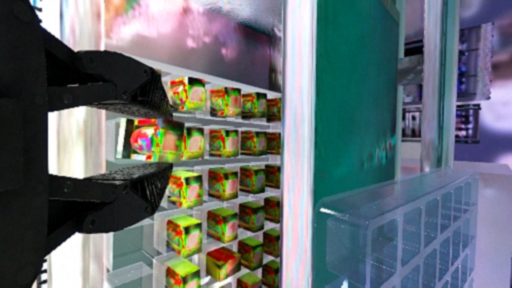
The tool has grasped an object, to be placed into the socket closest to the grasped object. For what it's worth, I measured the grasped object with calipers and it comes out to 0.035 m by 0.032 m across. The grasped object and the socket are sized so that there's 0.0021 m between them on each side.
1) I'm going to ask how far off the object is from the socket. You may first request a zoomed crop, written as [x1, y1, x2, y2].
[80, 70, 200, 190]
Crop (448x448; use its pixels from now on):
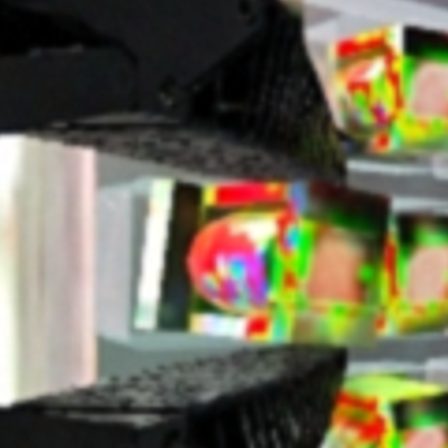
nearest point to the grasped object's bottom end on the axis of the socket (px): [231, 266]
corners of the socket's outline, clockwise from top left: [132, 175], [303, 189], [300, 345], [128, 353]
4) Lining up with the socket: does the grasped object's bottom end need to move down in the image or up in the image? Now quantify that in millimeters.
0.4 mm down
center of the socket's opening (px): [221, 266]
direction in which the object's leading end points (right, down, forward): [-0.80, -0.02, 0.60]
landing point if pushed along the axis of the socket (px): [202, 263]
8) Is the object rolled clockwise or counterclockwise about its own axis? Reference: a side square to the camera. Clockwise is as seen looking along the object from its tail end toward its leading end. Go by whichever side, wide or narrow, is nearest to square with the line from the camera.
clockwise
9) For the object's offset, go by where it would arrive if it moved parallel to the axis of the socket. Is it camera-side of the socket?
Yes.
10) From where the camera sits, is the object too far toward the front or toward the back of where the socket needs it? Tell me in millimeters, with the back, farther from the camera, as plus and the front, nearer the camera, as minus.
-4.5 mm
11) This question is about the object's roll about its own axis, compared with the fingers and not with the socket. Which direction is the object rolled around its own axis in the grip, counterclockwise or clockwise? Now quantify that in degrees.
7 degrees clockwise
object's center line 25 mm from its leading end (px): [269, 264]
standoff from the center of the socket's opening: 5.6 mm
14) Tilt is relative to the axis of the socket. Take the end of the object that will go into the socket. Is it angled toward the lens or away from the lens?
Toward the lens
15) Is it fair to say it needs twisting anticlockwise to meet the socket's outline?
Yes
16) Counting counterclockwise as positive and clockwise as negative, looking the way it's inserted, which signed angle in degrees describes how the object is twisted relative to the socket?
-6°
